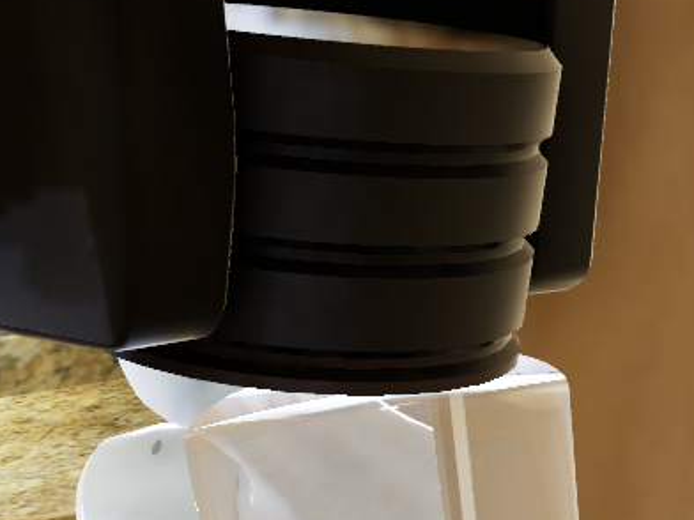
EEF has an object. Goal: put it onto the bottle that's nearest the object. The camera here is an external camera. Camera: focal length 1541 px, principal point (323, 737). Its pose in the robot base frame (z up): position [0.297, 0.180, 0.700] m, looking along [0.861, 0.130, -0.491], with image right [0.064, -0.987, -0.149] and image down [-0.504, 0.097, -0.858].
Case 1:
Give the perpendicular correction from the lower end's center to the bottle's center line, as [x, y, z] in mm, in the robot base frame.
[-4.7, -4.9, 0.0]

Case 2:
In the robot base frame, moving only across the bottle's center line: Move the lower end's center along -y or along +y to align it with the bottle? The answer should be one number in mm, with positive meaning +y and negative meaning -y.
-5

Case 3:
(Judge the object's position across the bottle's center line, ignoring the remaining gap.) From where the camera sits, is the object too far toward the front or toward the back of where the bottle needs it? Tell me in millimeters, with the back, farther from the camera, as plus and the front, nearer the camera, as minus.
+5 mm

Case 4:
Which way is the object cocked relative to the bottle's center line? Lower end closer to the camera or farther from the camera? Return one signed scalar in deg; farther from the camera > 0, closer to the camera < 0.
-1

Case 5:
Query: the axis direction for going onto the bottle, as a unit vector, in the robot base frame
[0.00, 0.00, -1.00]

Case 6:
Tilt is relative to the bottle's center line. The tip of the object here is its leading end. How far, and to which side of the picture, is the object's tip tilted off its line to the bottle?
14° to the left

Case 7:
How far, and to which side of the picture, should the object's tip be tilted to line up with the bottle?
14° to the right
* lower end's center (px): (294, 334)
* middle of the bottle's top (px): (373, 409)
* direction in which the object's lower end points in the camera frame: [-0.09, 0.88, 0.47]
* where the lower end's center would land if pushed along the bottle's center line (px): (304, 396)
